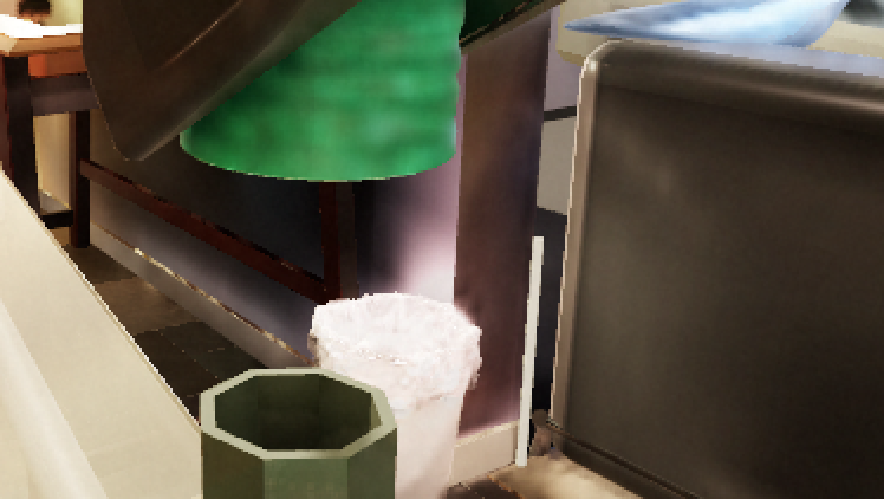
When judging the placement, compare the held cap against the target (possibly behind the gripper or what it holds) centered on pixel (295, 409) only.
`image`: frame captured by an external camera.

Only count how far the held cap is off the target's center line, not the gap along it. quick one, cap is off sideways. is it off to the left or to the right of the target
to the right
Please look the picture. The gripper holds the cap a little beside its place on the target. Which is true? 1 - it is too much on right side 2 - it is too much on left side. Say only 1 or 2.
1
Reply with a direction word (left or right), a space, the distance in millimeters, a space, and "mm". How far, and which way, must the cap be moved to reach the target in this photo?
left 2 mm
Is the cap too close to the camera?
No.
